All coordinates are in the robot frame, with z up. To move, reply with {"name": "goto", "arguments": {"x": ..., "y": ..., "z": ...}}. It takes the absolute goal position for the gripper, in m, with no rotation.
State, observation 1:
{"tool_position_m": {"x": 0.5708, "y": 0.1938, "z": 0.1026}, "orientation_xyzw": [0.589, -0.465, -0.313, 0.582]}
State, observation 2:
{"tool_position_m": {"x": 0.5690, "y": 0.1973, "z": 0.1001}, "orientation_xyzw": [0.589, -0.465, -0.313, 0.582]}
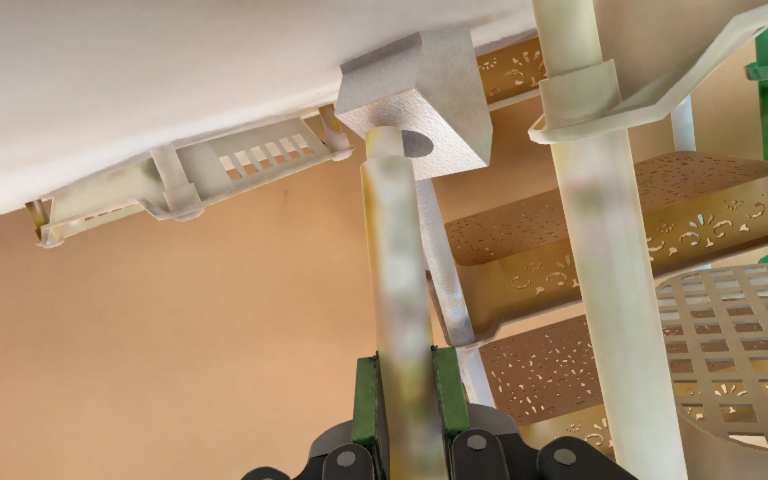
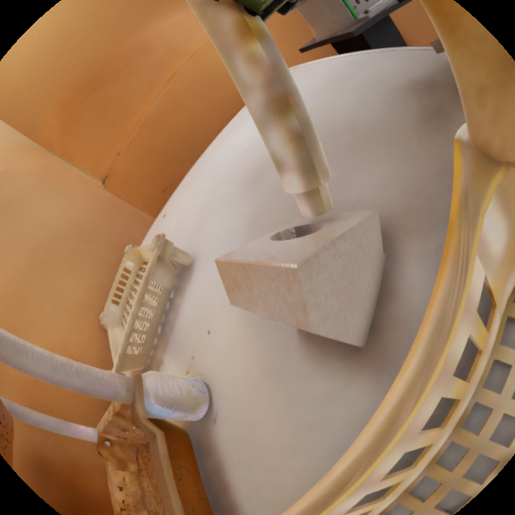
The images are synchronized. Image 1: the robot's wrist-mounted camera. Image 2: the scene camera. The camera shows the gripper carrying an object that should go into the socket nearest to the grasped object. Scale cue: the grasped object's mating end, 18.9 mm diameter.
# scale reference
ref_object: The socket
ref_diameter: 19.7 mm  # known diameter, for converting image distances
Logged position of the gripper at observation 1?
{"x": 0.5708, "y": 0.1938, "z": 0.1026}
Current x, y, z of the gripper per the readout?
{"x": 0.5690, "y": 0.1973, "z": 0.1001}
